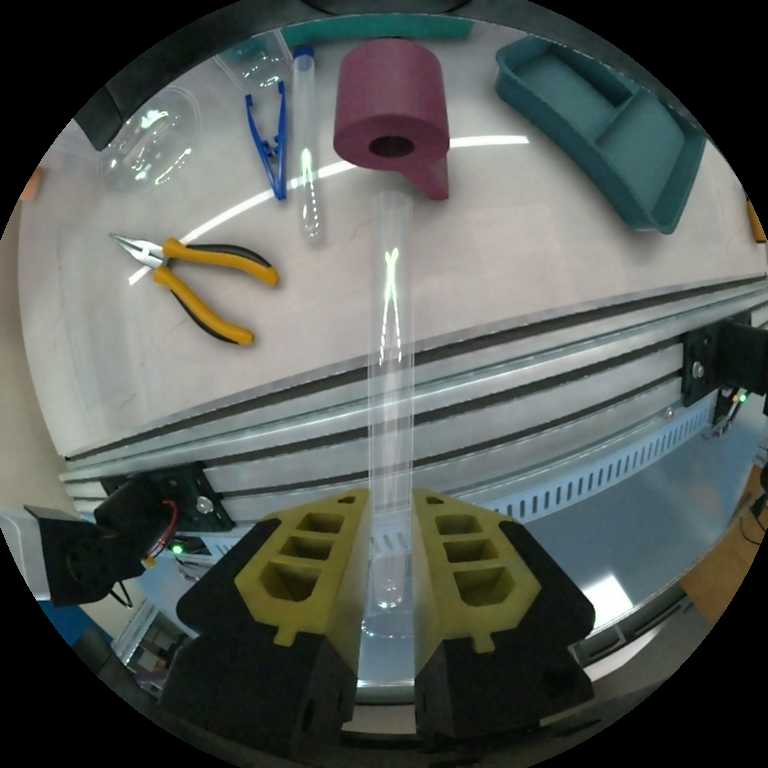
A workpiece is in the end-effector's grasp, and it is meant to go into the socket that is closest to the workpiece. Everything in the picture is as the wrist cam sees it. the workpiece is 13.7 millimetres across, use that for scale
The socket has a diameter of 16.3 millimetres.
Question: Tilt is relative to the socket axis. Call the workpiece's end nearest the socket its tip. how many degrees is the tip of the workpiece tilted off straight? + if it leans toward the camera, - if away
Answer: -13°
